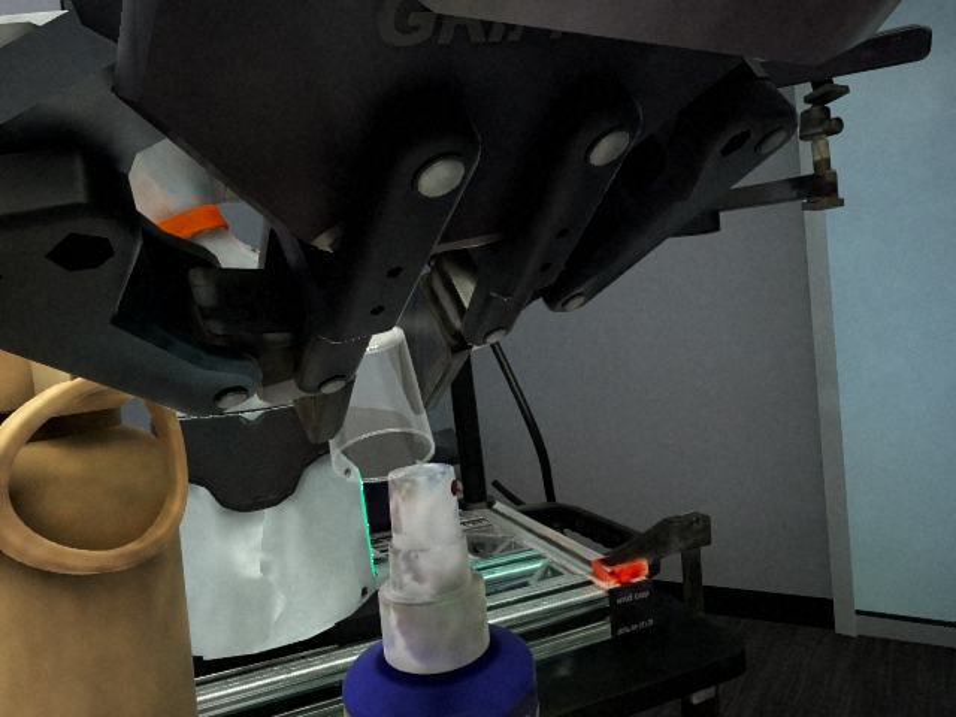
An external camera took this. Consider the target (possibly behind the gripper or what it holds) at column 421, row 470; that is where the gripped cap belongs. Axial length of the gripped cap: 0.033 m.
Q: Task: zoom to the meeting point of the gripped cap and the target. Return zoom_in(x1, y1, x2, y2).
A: zoom_in(240, 310, 500, 570)
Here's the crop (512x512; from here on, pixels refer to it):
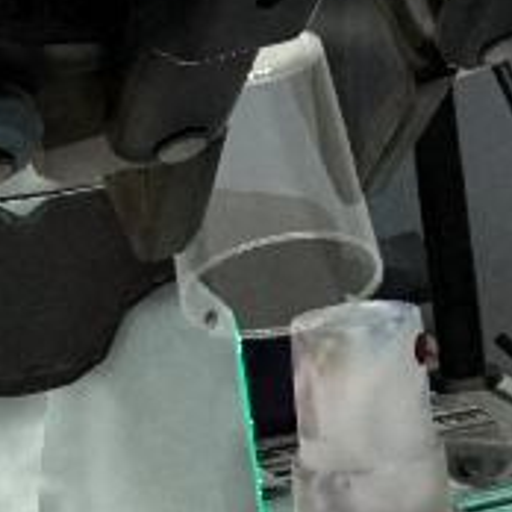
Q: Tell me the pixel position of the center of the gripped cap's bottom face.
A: (282, 284)
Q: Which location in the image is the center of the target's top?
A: (355, 314)
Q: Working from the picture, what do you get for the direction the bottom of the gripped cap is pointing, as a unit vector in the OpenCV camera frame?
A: [0.11, 0.93, 0.34]
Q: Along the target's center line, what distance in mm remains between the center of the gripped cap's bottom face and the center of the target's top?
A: 5 mm
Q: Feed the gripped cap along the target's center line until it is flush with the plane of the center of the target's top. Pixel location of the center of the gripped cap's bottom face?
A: (285, 318)
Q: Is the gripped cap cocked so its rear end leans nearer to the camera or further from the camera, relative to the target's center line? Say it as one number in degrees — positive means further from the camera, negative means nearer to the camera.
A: -18
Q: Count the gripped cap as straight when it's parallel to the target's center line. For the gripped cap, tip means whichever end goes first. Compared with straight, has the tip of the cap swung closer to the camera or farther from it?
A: farther
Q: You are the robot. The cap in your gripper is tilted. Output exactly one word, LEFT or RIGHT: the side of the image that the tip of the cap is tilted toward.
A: RIGHT
